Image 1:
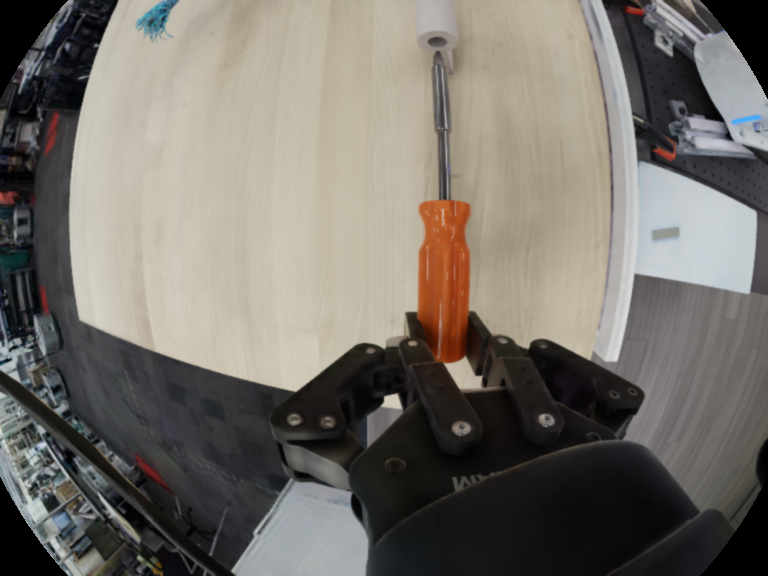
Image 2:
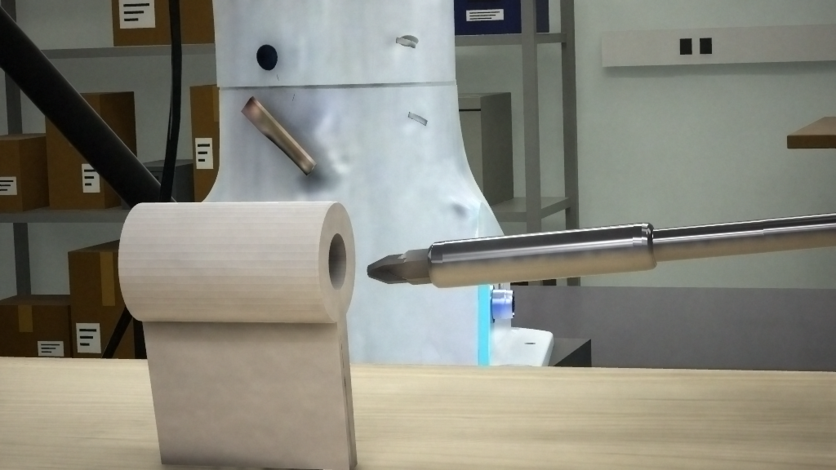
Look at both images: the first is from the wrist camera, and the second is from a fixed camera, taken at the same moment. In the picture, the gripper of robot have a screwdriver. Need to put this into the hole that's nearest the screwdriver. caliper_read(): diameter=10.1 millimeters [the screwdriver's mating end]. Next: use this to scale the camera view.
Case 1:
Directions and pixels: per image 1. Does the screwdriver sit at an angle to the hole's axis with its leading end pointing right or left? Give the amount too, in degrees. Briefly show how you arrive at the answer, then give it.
Leading end at (437, 51)
50 mm back along its center line: (442, 115)
If it were straight, that would be at (440, 118)
The difference has a component of 2.0 px right
At about 1.7 px/mm, that's 2.0 / 1.7 = 1.2 mm
Its tail end leans asin(1.2 / 50) = 1° that way, so its leading end points left
So: 1° left
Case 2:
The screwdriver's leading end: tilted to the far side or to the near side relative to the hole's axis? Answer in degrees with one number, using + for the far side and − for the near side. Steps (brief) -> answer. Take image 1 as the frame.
If it were straight, the screwdriver would be seen about 55° from end-on
It's seen about 51° from end-on
Its tail end leans 55 - 51 = 4° to the near side, so its leading end points to the far side
So: 4
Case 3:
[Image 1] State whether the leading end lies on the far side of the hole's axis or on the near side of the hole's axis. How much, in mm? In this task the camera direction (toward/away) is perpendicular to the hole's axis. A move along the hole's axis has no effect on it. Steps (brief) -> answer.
Image 1: leading end at (437, 51), hole at (437, 42)
Image 2: leading end at (368, 271), hole at (337, 262)
Let g be the gap along the axis, d the offset away from image 1's camera, and s the offset to the right in image 1
s ≈ -0.2 mm
In image 1 it looks 6.8 mm out along the axis: 0.8 g + 0.6 d = 6.8
In image 2 it looks 2.0 mm across the axis (down is positive): 0.99 d - 0.11 s = 2.0
Solving: g = 7.0 mm, d = 2.0 mm
So: 2.0 mm to the far side
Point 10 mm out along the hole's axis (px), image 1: (438, 53)
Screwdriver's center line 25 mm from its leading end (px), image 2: (481, 261)
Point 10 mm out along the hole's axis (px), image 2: (381, 262)
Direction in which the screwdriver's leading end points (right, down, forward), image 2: [-0.96, 0.09, 0.25]
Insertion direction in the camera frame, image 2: [-0.96, 0.00, 0.27]
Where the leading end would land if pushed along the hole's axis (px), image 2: (337, 271)
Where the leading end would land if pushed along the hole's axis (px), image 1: (437, 43)
